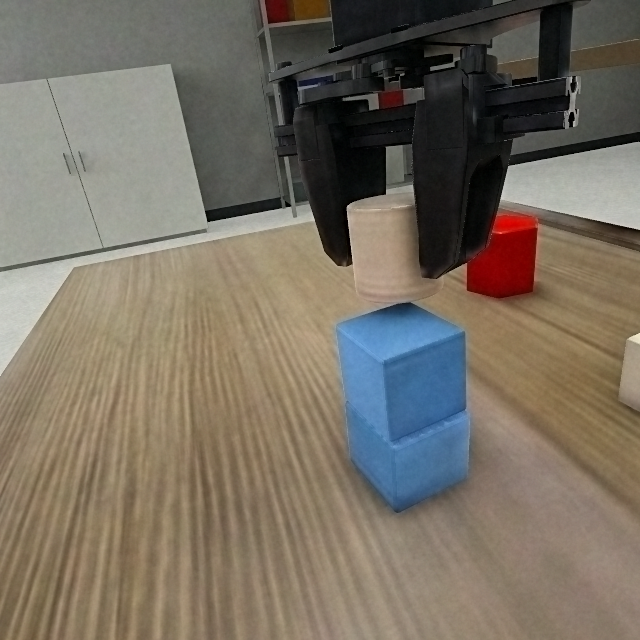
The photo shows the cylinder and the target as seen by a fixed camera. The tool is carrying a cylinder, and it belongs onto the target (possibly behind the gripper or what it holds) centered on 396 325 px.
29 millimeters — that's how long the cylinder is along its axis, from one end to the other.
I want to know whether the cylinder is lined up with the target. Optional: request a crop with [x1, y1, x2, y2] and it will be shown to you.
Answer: [280, 180, 530, 430]
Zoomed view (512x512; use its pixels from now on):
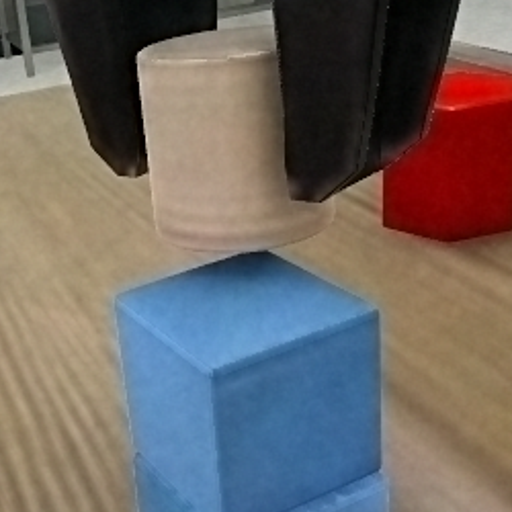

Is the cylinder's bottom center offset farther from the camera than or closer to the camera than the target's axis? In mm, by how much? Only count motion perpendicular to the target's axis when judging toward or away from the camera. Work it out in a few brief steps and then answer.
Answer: Bottom at x=244, y=223, target at x=238, y=298
Gap along the axis ≈ 3.9 mm
Pushed straight on, it lands at x=245, y=245
Its miss has a component of 52.6 px farther from the camera
Scale that way ≈ 2.68 px/mm
Offset = 52.6 / 2.68 = 19.6 mm
Answer: 19.6 mm farther

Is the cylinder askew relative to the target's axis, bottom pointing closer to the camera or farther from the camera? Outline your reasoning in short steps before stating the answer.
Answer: Bottom at x=244, y=223
20 mm back along its center line: x=234, y=101
If it were straight, that would be at x=236, y=103
The difference has a component of 1.8 px farther from the camera
At about 1.7 px/mm, that's 1.8 / 1.7 = 1.1 mm
Its top leans asin(1.1 / 20) = 3° that way, so its bottom points closer to the camera
Answer: closer
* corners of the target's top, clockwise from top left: x=107, y=292, x=261, y=242, x=384, y=304, x=210, y=369
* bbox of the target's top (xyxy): [107, 242, 384, 369]
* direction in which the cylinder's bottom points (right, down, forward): [0.14, 0.92, 0.37]
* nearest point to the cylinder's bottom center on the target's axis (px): x=237, y=274
